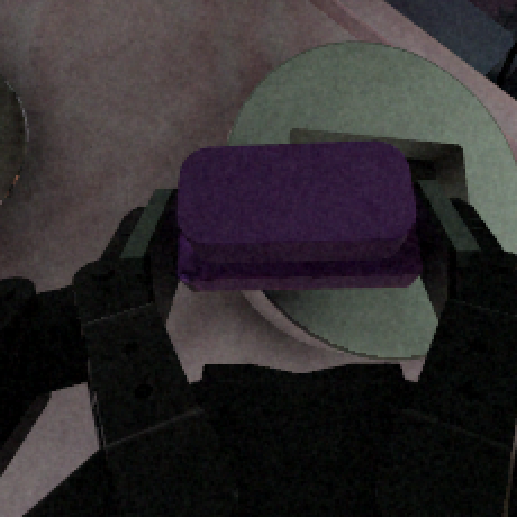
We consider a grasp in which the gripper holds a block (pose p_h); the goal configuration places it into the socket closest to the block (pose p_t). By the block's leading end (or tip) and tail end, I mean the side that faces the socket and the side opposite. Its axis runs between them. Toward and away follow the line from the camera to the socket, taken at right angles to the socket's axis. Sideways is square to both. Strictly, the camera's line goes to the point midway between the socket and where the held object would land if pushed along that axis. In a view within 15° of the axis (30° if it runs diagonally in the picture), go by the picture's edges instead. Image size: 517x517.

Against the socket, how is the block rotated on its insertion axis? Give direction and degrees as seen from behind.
Anticlockwise 3°

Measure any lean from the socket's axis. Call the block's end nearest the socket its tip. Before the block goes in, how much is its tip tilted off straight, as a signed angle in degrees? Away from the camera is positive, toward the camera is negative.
+8°

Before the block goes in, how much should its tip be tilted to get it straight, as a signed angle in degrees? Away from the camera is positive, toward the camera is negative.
-8°

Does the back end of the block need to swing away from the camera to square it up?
Yes

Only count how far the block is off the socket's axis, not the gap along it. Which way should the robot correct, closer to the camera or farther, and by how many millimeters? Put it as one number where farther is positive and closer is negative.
+39.5 mm

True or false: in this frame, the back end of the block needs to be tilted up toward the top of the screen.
False

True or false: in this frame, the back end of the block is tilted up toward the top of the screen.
True
